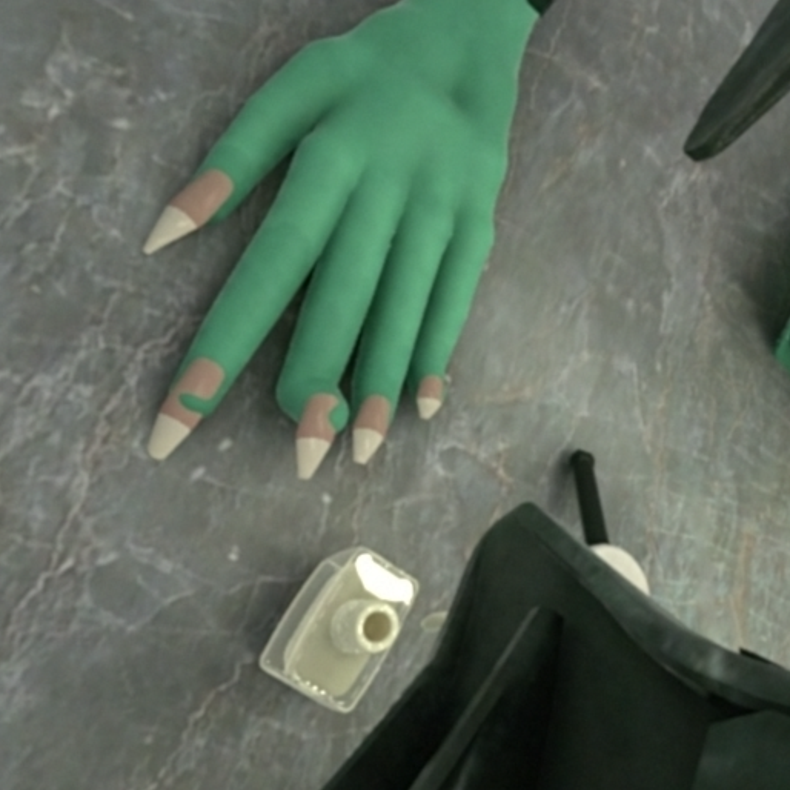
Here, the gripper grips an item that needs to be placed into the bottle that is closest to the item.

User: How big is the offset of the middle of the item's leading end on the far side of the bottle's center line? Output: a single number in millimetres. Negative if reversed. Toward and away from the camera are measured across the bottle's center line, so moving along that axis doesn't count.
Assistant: 1.8
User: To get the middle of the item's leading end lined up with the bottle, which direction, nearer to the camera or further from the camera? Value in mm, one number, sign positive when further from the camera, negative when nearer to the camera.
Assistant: -1.8
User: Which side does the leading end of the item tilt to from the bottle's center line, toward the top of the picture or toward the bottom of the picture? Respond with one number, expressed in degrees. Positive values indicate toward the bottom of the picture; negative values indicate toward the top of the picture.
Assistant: 3
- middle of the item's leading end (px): (426, 623)
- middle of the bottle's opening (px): (377, 626)
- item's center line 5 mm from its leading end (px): (438, 621)
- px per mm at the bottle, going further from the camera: 4.1
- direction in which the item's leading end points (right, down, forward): [-0.55, 0.34, 0.77]
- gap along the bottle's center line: 22.1 mm
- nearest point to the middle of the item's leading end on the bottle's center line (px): (418, 626)
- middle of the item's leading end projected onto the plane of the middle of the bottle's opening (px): (384, 623)
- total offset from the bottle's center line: 1.9 mm
